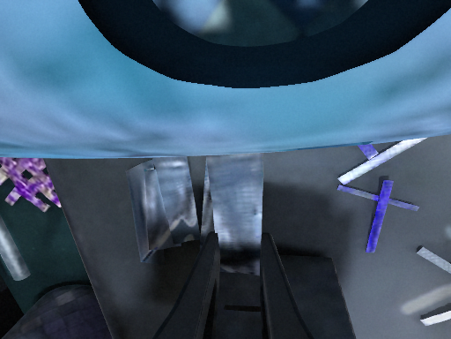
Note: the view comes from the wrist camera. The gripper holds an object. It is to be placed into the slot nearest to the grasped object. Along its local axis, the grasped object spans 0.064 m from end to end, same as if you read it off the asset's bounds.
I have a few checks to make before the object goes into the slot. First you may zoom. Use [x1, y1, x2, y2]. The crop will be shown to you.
[120, 69, 390, 339]
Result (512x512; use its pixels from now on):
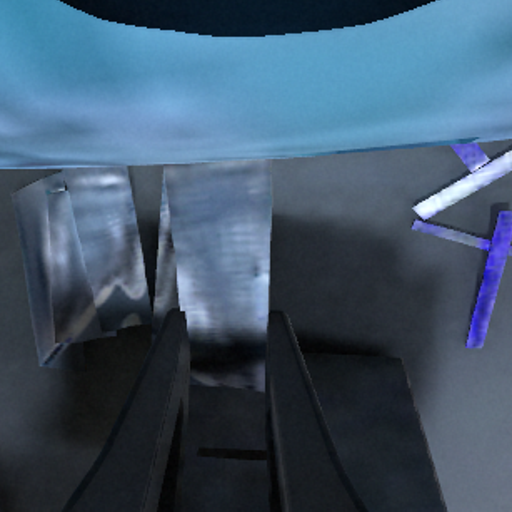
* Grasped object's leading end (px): (227, 388)
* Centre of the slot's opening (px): (236, 454)
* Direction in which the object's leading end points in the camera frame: [0.06, 0.75, 0.66]
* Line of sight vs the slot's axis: 40 degrees
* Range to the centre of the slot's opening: 13.9 cm
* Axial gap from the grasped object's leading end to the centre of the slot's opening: 17.7 mm
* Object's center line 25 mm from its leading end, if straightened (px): (225, 290)
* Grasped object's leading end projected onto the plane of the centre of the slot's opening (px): (229, 447)

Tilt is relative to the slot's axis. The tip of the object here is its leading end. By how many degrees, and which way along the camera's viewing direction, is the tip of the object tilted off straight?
16° away from the camera

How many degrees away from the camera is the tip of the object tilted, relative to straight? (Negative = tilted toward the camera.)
16°

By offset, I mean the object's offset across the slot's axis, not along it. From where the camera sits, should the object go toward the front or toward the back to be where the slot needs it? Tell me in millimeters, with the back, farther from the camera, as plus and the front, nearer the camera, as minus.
-1.8 mm
